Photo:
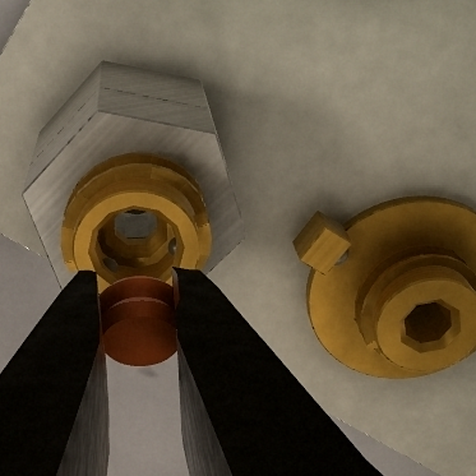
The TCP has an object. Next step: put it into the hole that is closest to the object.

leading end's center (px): [139, 301]
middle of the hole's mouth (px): [136, 250]
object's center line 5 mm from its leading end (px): [140, 330]
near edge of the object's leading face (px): [138, 270]
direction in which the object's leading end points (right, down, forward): [-0.01, -0.69, 0.72]
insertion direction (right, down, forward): [0.01, -0.43, 0.90]

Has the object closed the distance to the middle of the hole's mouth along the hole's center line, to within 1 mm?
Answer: no
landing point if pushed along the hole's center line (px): [137, 238]
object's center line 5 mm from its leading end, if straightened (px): [139, 321]
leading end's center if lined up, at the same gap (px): [137, 314]

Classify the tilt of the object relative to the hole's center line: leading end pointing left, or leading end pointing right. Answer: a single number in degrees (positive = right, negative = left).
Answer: -1

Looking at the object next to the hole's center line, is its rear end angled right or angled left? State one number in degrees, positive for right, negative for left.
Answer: 1

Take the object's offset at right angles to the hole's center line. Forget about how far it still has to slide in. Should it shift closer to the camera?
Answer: No

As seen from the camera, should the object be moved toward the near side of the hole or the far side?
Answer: far

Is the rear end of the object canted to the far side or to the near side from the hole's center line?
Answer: far side

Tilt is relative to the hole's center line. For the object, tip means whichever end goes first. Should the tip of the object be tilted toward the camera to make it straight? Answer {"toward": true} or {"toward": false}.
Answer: {"toward": false}
